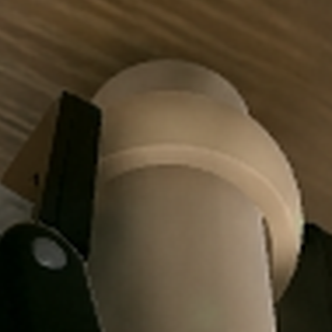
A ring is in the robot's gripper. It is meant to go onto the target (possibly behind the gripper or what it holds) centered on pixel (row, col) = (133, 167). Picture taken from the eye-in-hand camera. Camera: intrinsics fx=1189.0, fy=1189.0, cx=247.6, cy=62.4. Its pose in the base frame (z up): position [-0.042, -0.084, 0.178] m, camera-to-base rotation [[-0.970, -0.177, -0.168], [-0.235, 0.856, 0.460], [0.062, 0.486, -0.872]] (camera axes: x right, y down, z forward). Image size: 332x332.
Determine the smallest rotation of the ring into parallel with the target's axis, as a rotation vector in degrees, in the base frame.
[1, 0, 0]

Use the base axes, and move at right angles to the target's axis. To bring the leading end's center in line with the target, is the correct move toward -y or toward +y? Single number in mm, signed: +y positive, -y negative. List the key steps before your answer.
Move to the right ≈ 0.0 mm, along [-0.98, -0.21, 0.00]
Move further from the camera ≈ -1.9 mm, along [-0.21, 0.98, 0.00]
y: 0.0 × -0.21 + -1.9 × 0.98 = -1.9 mm
Answer: -1.9

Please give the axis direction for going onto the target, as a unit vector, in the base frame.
[0.00, 0.00, -1.00]
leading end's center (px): (168, 193)
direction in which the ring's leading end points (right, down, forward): [-0.05, -0.49, 0.87]
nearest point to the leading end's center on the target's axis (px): (168, 184)
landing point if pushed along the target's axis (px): (168, 142)
